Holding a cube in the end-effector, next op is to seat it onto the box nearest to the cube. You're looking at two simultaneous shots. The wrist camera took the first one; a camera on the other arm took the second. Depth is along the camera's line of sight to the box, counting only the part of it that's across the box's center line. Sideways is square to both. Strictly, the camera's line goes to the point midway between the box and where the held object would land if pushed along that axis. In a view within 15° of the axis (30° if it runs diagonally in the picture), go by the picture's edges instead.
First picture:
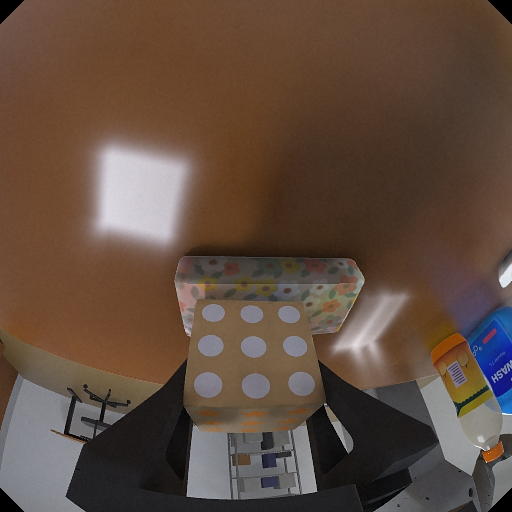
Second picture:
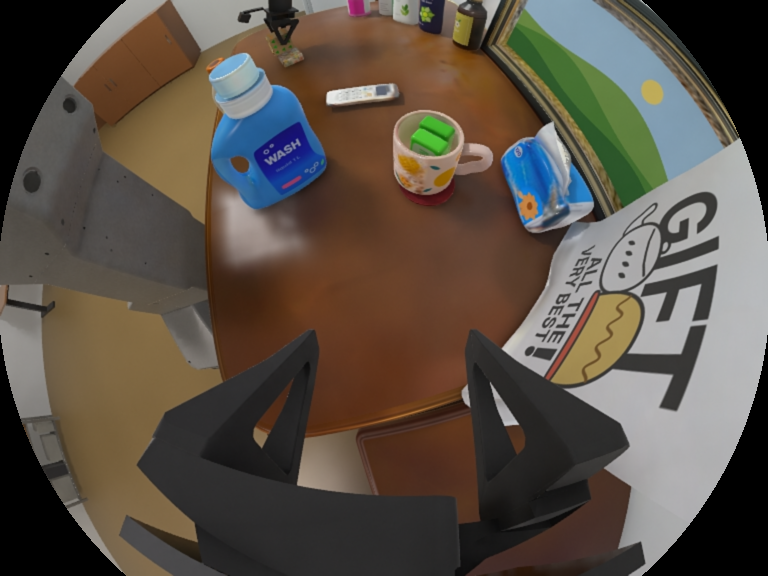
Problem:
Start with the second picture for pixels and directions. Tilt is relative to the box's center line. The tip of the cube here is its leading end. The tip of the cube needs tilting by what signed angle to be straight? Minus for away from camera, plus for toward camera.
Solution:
-2°

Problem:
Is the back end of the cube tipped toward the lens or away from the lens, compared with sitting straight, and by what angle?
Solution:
Away from the lens, 2°

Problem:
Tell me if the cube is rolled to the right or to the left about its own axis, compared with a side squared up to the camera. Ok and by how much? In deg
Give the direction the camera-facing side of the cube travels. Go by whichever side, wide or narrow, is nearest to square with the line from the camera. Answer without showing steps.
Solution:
7° right

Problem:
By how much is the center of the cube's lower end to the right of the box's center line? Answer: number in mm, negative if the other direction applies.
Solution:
-9.5

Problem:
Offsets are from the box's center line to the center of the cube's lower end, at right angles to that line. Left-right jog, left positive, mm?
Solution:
-9.5 mm

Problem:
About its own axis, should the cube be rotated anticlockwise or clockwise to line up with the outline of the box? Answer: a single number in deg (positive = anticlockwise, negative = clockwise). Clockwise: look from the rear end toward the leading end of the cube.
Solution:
0

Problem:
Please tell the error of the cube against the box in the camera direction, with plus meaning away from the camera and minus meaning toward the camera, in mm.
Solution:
+13.0 mm

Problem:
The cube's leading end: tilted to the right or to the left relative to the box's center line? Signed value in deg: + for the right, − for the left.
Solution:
0
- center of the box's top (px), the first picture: (271, 313)
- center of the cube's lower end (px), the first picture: (247, 330)
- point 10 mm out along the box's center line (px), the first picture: (274, 327)
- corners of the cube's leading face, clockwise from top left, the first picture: (196, 297), (303, 300), (284, 353), (203, 351)
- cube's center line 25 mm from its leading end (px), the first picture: (248, 369)
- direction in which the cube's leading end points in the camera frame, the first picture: [-0.05, -0.61, 0.79]
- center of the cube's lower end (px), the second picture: (282, 49)
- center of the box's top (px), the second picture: (287, 51)
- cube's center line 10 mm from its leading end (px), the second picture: (281, 46)
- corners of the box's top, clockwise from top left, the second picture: (273, 49), (291, 42), (302, 53), (282, 61)
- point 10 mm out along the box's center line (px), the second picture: (286, 48)
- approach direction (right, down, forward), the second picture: [0.04, 0.17, 0.98]
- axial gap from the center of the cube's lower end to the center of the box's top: 6.2 mm
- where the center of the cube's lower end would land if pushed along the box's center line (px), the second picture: (283, 51)
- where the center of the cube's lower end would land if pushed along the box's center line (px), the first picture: (246, 322)
